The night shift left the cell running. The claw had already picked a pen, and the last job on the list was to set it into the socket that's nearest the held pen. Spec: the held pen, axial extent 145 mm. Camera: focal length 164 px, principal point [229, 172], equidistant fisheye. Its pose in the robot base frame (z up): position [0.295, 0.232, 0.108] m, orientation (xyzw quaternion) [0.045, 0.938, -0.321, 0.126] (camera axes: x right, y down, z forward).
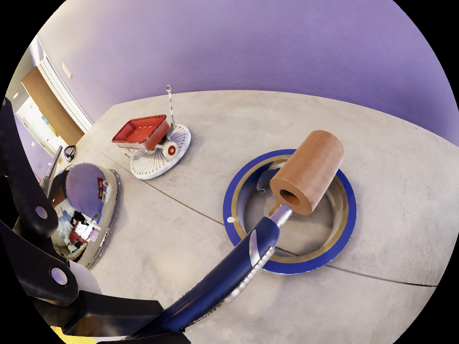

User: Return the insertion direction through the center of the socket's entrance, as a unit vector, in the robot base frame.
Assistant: [-0.73, -0.69, 0.00]

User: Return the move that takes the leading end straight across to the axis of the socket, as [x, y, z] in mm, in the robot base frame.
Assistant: [2.9, -3.1, -9.4]

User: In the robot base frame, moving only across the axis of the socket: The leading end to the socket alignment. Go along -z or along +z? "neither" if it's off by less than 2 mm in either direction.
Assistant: -z

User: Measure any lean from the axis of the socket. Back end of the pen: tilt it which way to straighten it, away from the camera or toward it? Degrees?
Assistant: Away from the camera, 4.8°

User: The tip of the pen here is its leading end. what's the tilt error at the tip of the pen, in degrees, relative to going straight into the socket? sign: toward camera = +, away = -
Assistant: -4.8°

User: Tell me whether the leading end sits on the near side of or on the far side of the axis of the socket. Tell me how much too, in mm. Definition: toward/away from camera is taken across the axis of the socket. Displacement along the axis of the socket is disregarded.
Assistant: Near side, 10.1 mm

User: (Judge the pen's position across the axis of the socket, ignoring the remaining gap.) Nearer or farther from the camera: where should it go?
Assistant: farther

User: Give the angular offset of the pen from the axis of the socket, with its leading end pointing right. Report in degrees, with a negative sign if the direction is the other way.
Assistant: -0.9

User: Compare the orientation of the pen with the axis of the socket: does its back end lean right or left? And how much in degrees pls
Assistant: Right, 0.9 deg

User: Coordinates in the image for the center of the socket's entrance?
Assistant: [290, 197]

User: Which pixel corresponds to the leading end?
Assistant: [287, 207]

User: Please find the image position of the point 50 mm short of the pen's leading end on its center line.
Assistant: [200, 299]

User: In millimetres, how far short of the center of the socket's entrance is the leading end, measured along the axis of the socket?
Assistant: 8.2 mm

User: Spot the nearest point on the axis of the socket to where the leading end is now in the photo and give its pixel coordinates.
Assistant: [279, 210]

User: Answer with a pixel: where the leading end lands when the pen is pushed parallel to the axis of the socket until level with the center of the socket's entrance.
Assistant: [298, 192]

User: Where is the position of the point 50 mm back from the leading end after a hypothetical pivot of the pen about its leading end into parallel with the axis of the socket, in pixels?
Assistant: [201, 295]
